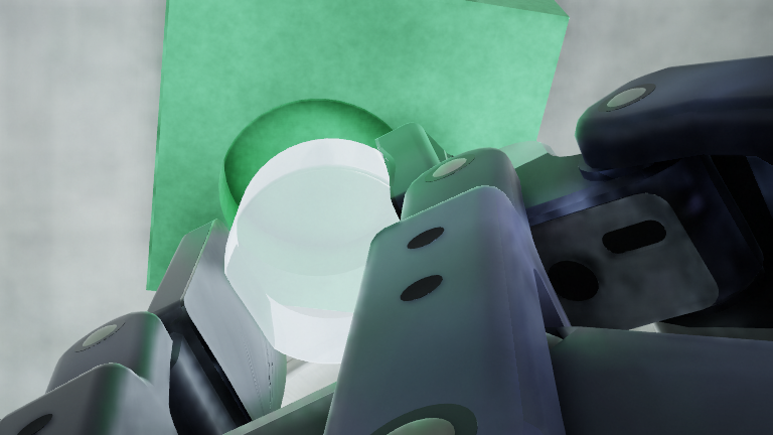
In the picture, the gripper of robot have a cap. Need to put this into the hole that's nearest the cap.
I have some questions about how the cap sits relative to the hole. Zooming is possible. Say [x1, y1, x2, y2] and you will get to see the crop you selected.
[140, 25, 550, 435]
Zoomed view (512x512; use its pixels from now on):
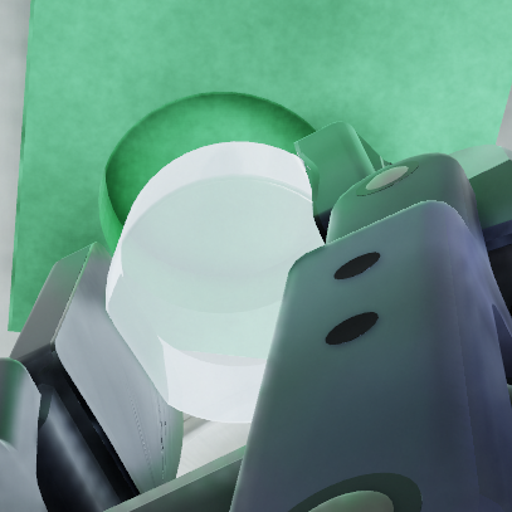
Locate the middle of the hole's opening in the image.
(223, 207)
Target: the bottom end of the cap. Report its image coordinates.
(239, 257)
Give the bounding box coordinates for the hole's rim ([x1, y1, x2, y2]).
[98, 91, 344, 313]
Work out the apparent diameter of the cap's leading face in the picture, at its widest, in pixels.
236 px
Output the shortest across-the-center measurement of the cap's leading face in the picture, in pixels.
224 px
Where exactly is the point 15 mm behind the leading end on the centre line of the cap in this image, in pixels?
(239, 296)
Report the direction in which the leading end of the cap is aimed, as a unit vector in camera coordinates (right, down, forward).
[-0.06, -0.28, 0.96]
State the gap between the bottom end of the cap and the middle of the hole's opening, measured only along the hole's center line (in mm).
14.6 mm
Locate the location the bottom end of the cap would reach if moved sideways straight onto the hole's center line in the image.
(224, 259)
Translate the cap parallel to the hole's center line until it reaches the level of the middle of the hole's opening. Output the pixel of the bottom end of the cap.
(237, 206)
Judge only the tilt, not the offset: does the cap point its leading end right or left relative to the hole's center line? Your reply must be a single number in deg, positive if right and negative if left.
+1
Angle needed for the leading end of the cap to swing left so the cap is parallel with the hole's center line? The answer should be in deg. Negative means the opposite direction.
+1
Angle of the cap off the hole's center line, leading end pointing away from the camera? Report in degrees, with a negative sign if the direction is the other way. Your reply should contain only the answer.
+11
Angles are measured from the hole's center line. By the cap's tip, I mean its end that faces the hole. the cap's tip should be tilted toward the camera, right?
yes
